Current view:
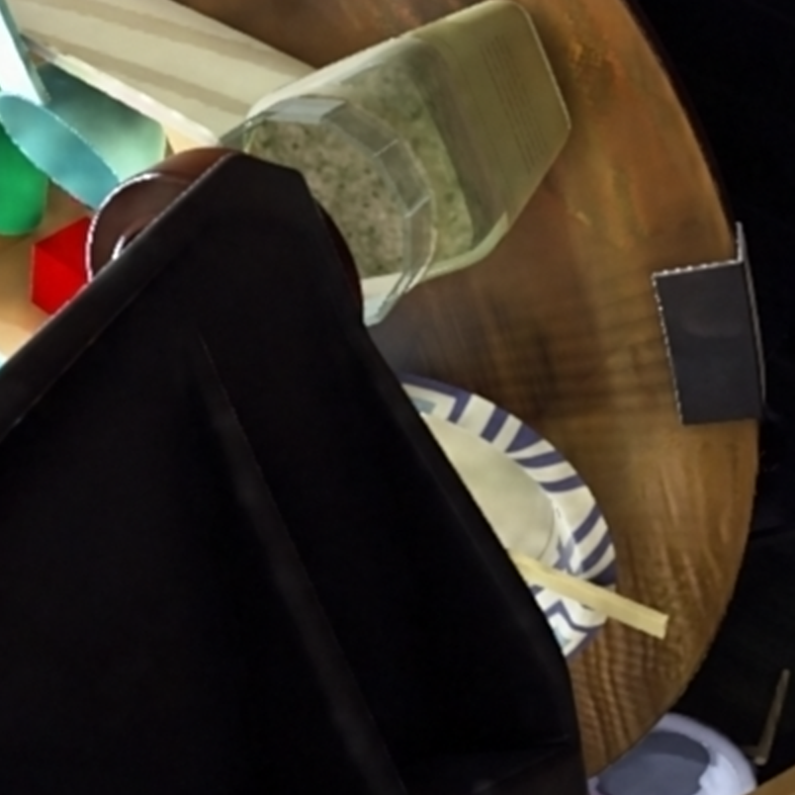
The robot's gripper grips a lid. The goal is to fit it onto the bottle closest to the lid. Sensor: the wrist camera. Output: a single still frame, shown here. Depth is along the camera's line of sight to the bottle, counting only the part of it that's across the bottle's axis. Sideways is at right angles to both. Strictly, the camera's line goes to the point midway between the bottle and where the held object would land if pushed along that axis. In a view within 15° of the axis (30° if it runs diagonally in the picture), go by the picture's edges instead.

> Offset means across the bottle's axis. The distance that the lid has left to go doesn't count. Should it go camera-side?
Yes.
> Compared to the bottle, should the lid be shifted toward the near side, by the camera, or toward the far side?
Toward the near side, 9.9 mm.
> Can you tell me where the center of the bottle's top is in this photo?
(299, 228)
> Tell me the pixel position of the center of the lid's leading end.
(237, 279)
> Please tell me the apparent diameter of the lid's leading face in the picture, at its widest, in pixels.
280 px
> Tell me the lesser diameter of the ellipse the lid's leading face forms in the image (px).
199 px
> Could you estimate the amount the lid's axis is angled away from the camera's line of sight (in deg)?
44.7°
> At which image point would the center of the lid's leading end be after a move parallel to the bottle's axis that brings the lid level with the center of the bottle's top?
(264, 259)
